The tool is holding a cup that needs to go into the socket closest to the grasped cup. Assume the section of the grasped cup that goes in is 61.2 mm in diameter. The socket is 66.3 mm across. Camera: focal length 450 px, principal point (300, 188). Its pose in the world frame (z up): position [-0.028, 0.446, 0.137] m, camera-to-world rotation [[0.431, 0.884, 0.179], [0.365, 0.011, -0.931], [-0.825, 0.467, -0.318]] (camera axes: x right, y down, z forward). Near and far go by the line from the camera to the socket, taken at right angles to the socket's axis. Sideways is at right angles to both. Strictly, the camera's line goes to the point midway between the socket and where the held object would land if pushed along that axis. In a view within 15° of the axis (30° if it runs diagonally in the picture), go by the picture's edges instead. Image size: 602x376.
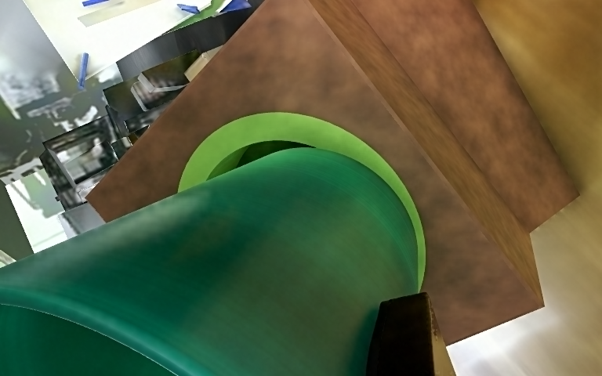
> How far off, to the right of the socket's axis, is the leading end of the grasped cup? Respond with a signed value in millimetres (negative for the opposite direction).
6.0

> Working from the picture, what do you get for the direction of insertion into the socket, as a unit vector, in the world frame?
[0.00, -0.69, -0.73]

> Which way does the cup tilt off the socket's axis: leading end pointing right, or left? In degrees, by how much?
left, 0.8°

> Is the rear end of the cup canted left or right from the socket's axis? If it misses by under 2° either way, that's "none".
none

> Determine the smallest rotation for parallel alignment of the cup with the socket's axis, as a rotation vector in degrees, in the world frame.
[0, -1, 1]

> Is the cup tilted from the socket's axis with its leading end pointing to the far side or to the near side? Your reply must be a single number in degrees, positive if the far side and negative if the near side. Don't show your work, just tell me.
-0.7

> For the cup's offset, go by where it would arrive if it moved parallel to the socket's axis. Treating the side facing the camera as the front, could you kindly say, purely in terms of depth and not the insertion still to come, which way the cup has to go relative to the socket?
Toward the back

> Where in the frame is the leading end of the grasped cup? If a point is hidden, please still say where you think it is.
(317, 240)

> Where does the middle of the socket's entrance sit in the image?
(289, 243)

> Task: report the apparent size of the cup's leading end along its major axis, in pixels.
197 px

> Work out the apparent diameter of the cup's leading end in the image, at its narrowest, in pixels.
164 px

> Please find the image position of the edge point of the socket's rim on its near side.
(347, 165)

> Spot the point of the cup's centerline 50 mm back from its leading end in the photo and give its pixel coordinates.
(234, 364)

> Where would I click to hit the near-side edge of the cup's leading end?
(373, 168)

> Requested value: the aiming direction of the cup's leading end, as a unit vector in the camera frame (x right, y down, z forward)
[0.34, -0.36, 0.87]

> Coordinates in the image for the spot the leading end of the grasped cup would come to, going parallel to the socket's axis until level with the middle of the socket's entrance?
(324, 229)

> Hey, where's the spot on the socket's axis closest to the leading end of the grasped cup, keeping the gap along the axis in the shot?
(280, 254)
